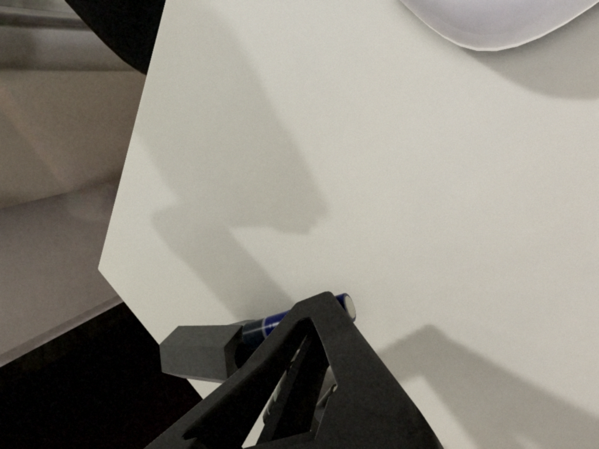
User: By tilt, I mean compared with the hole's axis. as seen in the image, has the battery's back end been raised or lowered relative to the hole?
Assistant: it's been raised.
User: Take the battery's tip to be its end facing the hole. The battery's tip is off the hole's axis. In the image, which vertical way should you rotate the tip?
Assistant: Up
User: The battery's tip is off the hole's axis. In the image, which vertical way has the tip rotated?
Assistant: Down
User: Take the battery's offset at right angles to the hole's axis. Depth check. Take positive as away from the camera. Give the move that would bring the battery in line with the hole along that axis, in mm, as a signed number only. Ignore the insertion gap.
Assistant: +2.7
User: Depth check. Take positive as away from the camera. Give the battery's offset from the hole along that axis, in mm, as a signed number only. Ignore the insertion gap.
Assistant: -2.7
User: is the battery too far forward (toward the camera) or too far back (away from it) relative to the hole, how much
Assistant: too far forward, 2.7 mm
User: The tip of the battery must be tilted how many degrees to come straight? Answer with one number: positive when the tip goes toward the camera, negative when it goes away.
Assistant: -10°
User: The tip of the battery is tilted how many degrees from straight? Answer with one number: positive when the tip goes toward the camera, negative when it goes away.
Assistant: +10°
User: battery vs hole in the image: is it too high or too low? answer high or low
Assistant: high
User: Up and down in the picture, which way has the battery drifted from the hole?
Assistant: Up
